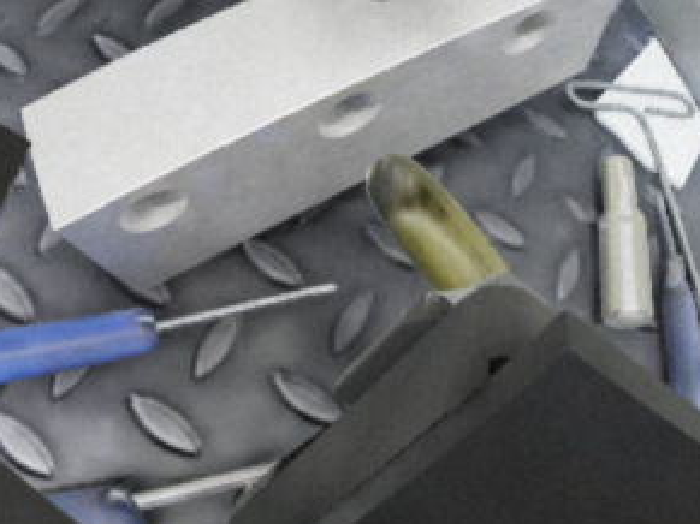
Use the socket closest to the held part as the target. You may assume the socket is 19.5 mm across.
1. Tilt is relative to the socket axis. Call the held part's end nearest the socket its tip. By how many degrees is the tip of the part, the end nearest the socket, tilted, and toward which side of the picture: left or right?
7.0° to the left
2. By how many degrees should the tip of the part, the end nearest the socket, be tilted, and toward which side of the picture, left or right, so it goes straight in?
7.0° to the right
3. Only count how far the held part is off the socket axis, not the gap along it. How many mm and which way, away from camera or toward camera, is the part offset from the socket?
4.7 mm away from the camera.
